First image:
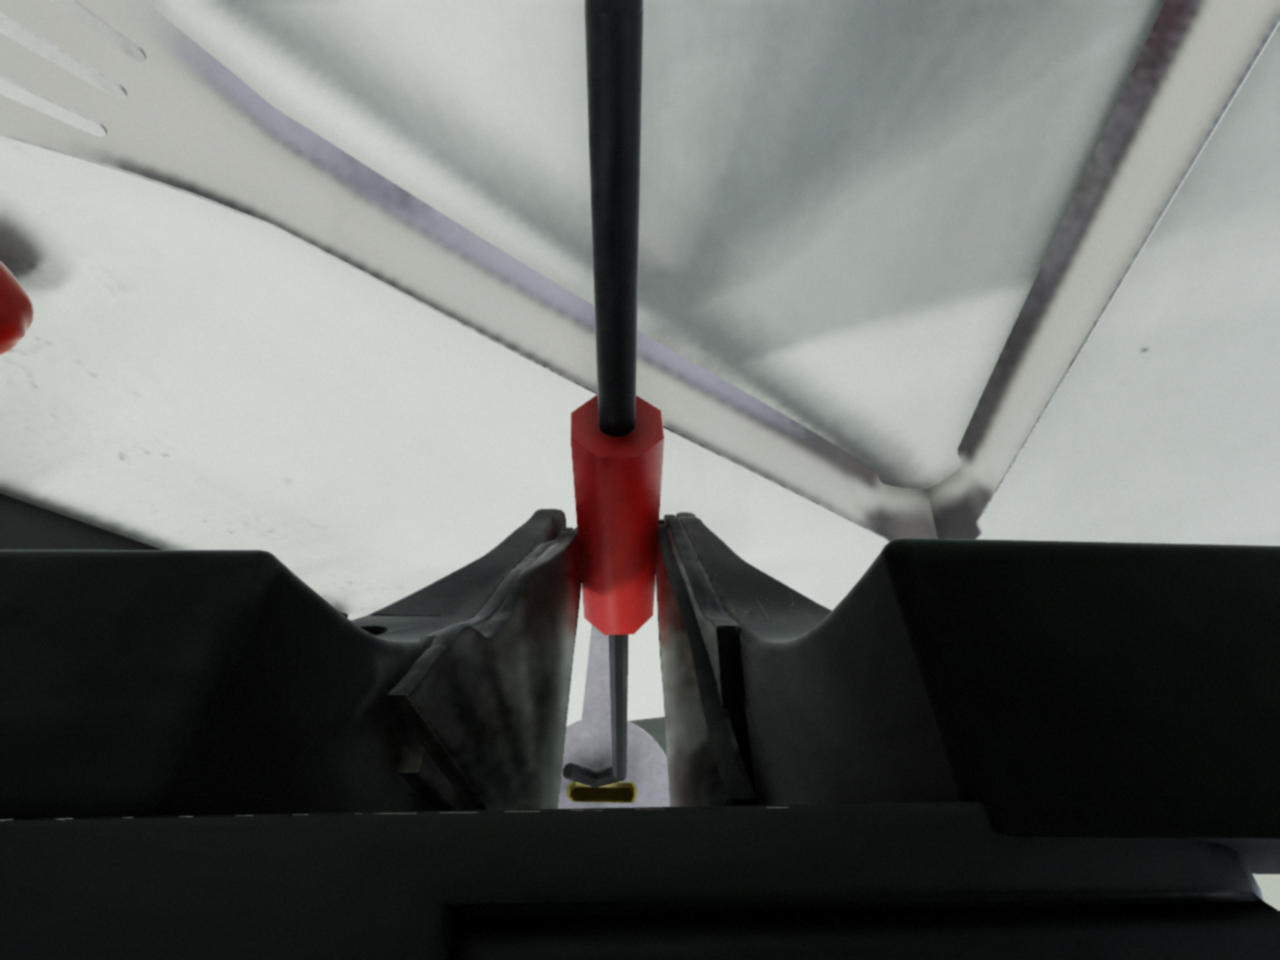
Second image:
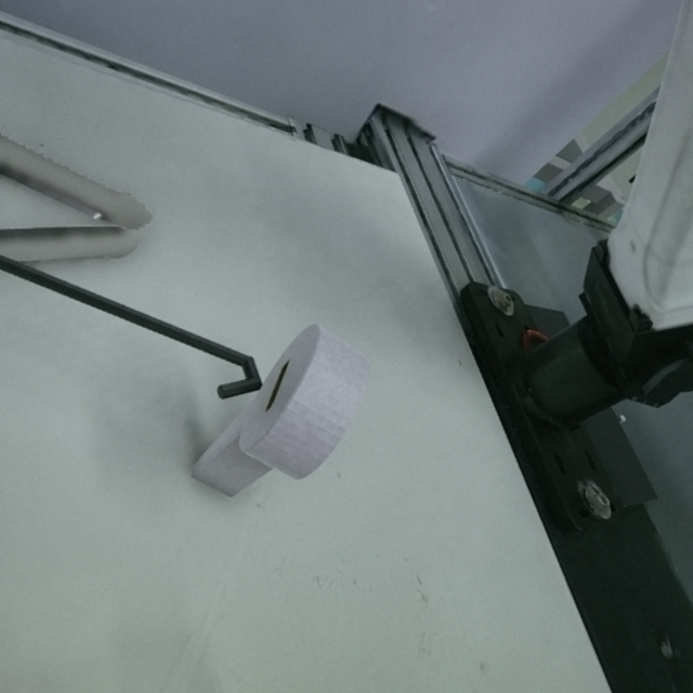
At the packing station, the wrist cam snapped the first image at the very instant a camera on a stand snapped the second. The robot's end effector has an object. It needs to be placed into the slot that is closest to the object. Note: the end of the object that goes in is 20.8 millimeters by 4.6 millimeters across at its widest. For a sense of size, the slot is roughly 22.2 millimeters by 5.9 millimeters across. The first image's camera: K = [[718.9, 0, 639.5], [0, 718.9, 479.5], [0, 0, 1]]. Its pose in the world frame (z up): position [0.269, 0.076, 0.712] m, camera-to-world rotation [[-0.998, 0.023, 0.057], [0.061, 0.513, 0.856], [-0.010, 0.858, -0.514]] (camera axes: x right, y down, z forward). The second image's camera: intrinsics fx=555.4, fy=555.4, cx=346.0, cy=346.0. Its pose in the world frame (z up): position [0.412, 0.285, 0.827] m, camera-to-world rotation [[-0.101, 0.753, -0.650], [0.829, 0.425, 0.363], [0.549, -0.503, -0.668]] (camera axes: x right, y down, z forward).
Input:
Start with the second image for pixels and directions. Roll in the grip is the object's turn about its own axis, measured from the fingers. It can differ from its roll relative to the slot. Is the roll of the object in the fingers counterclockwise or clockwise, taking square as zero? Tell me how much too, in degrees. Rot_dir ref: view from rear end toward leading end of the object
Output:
counterclockwise, 3°
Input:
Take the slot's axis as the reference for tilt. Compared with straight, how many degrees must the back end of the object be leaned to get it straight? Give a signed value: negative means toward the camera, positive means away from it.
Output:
-6°
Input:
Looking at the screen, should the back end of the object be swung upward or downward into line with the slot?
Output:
upward
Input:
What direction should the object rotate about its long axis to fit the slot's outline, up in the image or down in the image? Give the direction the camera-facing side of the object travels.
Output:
down
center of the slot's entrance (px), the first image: [601, 792]
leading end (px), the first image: [596, 782]
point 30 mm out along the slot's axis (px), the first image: [603, 778]
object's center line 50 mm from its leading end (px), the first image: [592, 722]
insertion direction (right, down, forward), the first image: [-0.06, 0.51, 0.86]
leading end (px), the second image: [262, 386]
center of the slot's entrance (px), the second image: [277, 385]
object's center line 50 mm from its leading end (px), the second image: [121, 330]
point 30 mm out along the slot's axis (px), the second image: [202, 340]
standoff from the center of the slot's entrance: 4 mm
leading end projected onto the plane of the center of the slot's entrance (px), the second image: [272, 392]
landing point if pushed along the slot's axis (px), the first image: [596, 784]
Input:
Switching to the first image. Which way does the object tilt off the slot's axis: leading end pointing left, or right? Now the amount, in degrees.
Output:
right, 3°
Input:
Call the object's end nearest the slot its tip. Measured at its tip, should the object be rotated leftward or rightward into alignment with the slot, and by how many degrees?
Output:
Leftward, 3°
